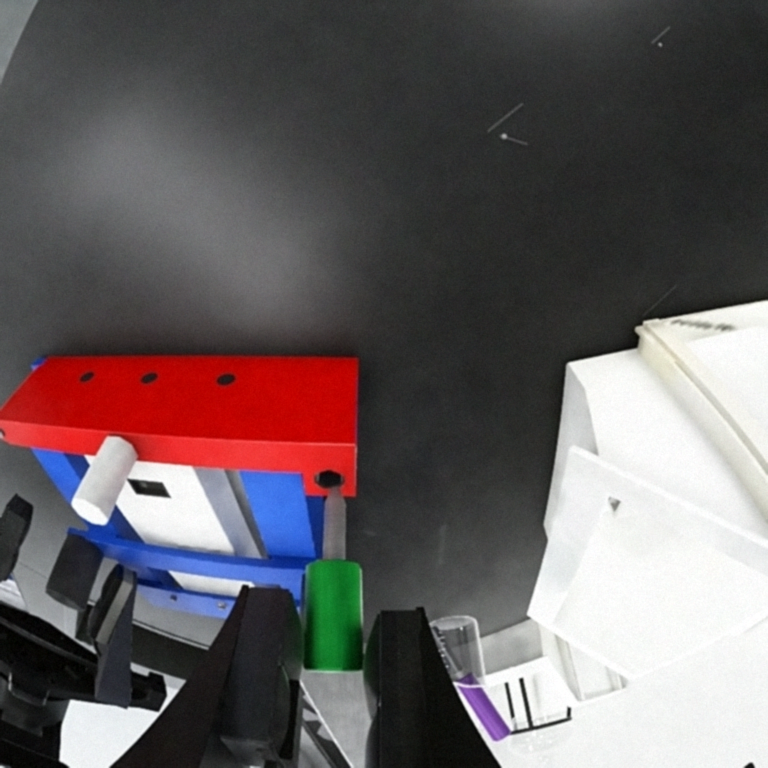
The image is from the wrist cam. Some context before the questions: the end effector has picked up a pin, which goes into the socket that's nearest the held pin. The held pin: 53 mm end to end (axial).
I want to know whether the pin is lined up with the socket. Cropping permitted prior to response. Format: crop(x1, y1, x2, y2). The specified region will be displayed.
crop(250, 420, 400, 570)
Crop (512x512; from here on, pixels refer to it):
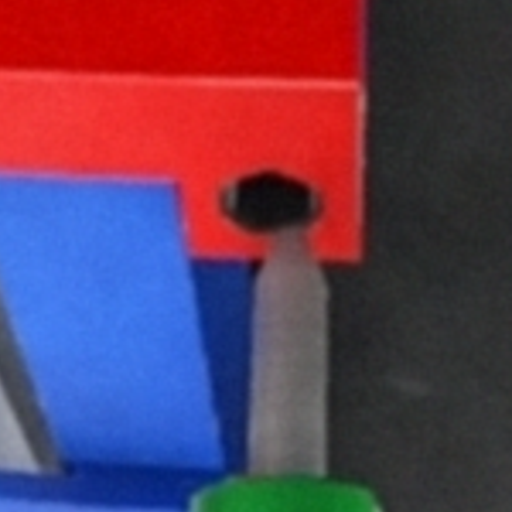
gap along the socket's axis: 3 mm
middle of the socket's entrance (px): (270, 206)
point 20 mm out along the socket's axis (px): (257, 401)

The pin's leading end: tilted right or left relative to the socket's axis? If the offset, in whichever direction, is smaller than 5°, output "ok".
ok
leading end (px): (292, 234)
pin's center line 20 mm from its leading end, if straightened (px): (281, 435)
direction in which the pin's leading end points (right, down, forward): [-0.04, -0.72, 0.69]

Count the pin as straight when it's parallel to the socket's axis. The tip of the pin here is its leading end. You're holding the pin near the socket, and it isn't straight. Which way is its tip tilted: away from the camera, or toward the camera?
toward
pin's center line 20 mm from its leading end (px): (287, 451)
